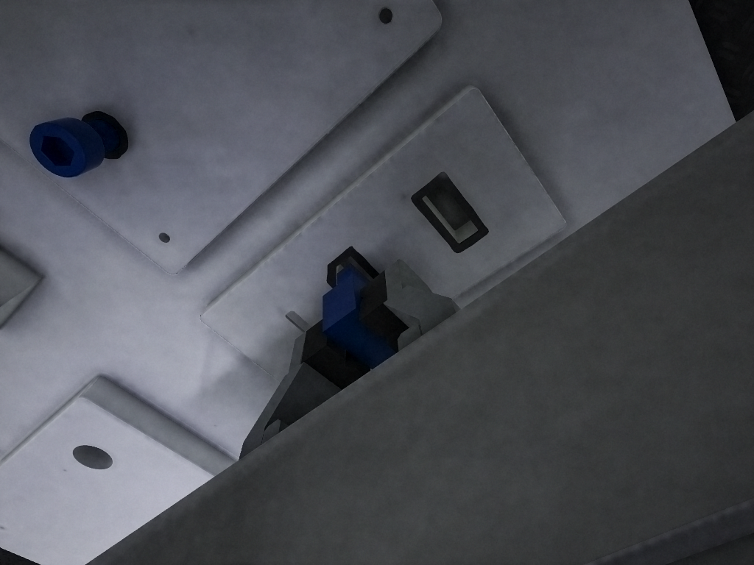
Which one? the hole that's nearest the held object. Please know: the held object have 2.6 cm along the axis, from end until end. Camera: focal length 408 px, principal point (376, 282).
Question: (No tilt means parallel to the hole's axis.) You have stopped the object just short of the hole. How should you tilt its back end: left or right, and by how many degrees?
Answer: Left, 9°

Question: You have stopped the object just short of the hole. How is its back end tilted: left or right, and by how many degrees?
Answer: Right, 9°

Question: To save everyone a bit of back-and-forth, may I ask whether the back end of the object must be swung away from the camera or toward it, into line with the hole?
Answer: Toward

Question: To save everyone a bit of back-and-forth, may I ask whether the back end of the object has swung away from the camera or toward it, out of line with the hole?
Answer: Away

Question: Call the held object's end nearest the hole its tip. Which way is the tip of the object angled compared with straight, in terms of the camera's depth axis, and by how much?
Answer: Toward the camera, 3°
